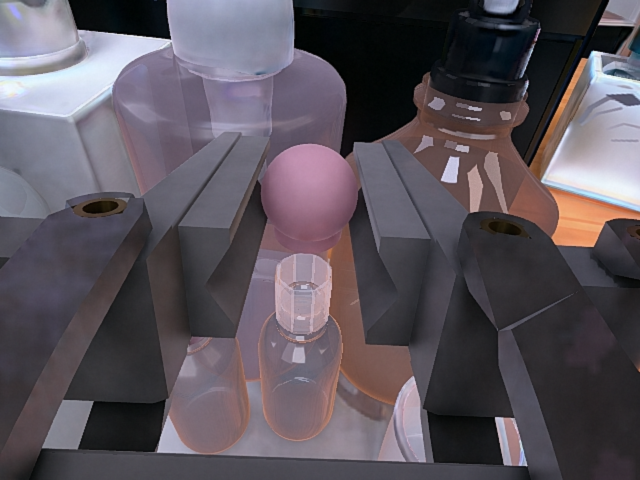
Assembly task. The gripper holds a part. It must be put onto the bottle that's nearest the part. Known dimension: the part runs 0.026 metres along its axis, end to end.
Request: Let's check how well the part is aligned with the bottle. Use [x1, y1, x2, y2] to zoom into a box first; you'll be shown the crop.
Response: [190, 90, 440, 340]
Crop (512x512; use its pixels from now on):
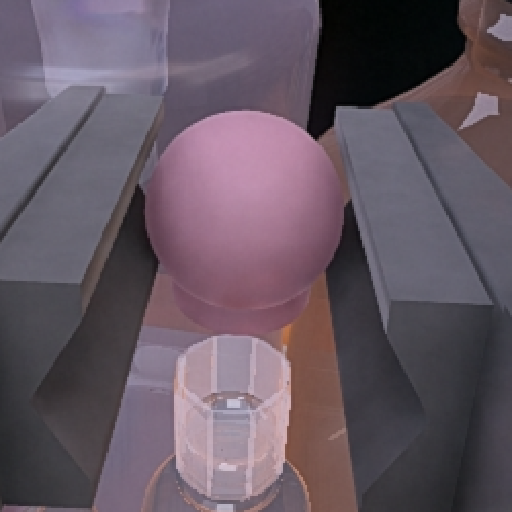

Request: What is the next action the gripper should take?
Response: It's lined up and straight, so slide it straight on.
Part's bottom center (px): [240, 288]
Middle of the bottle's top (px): [234, 372]
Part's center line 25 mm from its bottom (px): [249, 129]
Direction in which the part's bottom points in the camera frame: [-0.06, 0.74, 0.67]
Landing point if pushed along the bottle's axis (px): [236, 371]
